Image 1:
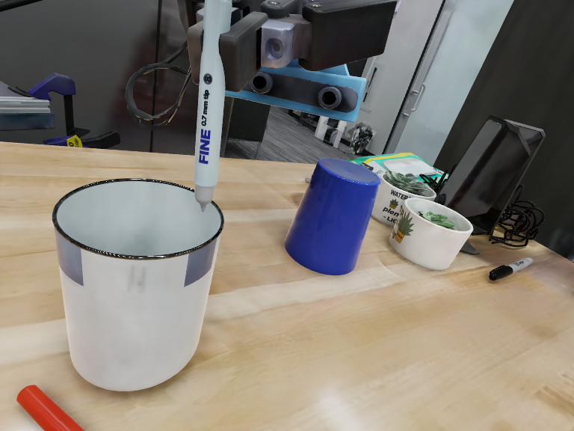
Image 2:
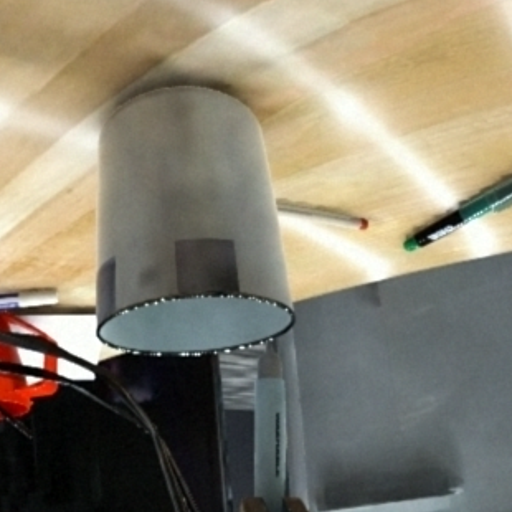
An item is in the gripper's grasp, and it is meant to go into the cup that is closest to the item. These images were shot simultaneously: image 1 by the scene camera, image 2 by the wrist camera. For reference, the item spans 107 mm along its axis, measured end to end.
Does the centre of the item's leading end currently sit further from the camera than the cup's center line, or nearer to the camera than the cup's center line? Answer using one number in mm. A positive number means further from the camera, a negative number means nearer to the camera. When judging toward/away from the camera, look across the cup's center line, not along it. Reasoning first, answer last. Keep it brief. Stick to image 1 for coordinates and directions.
Image 1: leading end at (202, 211), cup at (146, 211)
Image 2: leading end at (268, 341), cup at (195, 330)
Let g be the gap along the axis, d the offset away from image 1's camera, and s the offset to the right in image 1
s ≈ 25.1 mm
In image 1 it looks 1.1 mm out along the axis: 0.87 g + 0.5 d - 0.04 s = 1.1
In image 2 it looks 5.4 mm out along the axis: 0.96 g - 0.26 d - 0.12 s = 5.4
Solving: g = 6.7 mm, d = -7.5 mm
Answer: -7.5

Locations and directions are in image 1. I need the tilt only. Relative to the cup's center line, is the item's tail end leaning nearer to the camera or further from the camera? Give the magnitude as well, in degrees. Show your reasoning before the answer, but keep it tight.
If it were straight, the item would be seen about 61° from end-on
It's seen about 65° from end-on
Its tail end leans 65 - 61 = 4° further from the camera, so its leading end points nearer to the camera
Answer: Further, 4°

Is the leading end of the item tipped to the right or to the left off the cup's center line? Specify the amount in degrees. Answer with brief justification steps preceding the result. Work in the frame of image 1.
Leading end at (202, 211)
50 mm back along its center line: (210, 102)
If it were straight, that would be at (218, 104)
The difference has a component of 7.3 px to the left
At about 2.53 px/mm, that's 7.3 / 2.53 = 2.9 mm
Its tail end leans asin(2.9 / 50) = 3° that way, so its leading end points to the right
Answer: Right, 3°
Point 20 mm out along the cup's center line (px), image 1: (149, 172)
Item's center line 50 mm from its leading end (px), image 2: (269, 481)
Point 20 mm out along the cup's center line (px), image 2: (199, 384)
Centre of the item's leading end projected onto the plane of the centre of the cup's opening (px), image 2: (267, 323)
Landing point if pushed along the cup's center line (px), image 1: (201, 223)
